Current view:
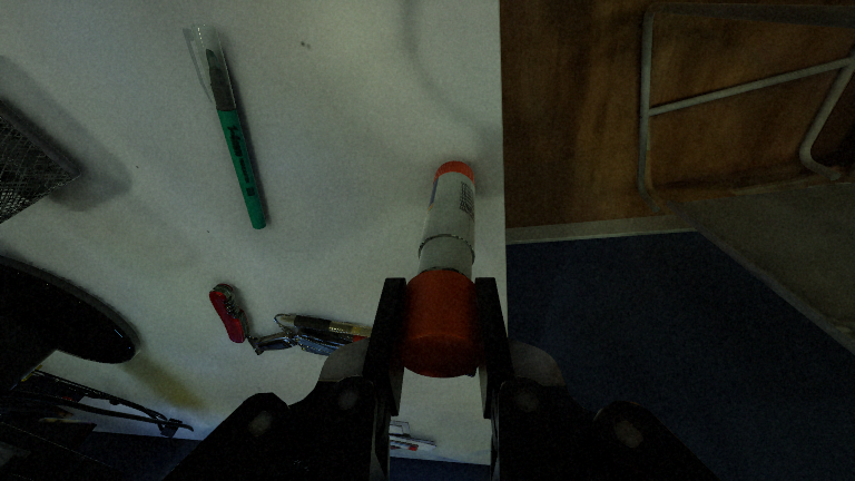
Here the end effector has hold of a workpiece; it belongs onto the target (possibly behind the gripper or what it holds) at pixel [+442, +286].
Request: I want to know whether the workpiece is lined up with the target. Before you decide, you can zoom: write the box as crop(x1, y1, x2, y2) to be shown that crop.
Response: crop(360, 230, 550, 420)
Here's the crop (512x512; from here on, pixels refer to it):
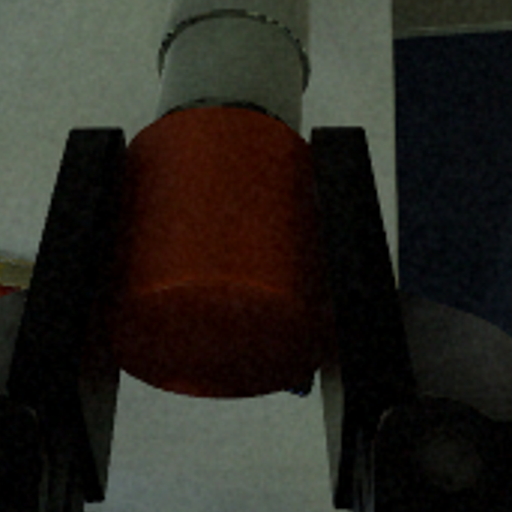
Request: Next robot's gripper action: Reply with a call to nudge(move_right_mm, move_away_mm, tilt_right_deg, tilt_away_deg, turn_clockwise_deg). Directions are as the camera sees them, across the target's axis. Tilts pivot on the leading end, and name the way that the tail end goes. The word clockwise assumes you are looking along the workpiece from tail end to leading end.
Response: nudge(0.3, 8.8, -4, -1, 0)
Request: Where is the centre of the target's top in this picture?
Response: (223, 152)
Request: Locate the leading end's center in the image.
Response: (219, 174)
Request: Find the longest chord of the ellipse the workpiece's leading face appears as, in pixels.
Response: 198 px
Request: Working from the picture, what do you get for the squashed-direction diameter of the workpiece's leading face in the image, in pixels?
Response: 128 px
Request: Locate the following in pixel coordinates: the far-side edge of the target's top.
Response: (218, 201)
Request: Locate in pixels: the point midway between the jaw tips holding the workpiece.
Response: (217, 179)
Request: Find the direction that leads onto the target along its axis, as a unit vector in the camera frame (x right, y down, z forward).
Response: [0.12, -0.62, 0.77]
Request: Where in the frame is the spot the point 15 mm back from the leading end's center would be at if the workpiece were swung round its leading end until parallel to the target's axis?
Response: (209, 267)
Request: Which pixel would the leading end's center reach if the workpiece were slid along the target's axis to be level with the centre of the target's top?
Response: (226, 112)
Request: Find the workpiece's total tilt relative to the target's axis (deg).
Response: 4 degrees
